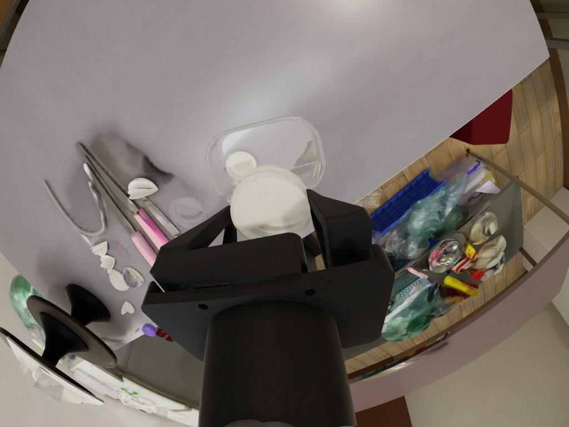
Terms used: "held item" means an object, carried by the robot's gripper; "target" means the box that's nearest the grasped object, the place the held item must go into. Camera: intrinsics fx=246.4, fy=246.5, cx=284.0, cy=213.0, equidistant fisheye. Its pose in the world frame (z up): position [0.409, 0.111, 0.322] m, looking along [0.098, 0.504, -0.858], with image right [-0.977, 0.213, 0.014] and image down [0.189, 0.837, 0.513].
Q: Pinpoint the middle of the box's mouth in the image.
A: (264, 164)

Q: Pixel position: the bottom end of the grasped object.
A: (270, 195)

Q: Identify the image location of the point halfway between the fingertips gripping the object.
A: (269, 204)

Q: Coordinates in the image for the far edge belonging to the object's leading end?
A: (267, 224)

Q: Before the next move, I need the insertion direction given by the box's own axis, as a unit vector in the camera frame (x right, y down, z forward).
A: [-0.01, -0.51, 0.86]

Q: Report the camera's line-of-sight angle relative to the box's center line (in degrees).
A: 20

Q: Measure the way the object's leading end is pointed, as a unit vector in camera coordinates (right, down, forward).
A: [-0.02, -0.46, 0.89]

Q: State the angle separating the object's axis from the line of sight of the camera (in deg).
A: 23

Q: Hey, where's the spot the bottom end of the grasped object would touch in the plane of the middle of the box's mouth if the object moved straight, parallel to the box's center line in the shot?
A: (274, 155)

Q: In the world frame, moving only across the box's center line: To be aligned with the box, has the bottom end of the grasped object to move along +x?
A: Yes

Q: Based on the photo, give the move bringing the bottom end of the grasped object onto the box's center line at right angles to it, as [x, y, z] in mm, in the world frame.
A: [12.9, 7.9, 0.0]

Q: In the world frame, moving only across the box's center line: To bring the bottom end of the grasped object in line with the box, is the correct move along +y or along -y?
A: +y

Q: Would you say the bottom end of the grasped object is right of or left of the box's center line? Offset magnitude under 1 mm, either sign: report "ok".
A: Right

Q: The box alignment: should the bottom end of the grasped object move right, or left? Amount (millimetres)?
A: 9.3 mm left

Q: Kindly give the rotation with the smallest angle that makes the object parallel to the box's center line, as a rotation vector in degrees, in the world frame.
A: [-4, 1, 0]

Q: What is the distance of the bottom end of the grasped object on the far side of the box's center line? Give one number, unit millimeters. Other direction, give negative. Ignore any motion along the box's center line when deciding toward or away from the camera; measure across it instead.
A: -11.9
